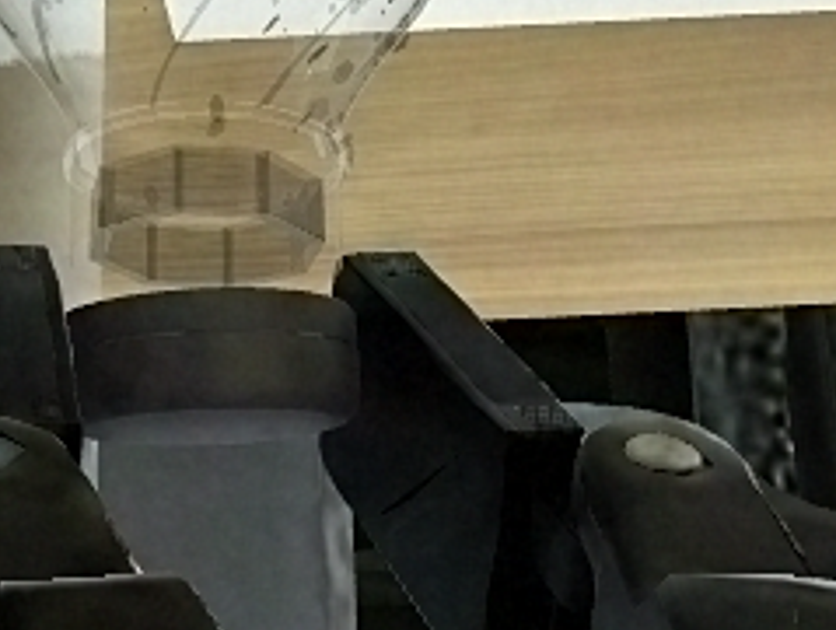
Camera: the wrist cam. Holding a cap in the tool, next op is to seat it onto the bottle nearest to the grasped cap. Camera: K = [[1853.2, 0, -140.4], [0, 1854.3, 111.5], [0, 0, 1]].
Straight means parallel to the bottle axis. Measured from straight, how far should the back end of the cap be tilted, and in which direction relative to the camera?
7.5°, toward the camera

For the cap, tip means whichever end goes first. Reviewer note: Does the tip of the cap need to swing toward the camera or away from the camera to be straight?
The tip needs to swing 7.5° away from the camera.

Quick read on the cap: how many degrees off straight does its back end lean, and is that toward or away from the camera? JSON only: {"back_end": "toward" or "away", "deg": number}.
{"back_end": "away", "deg": 7.5}

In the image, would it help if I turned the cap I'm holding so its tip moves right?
Yes
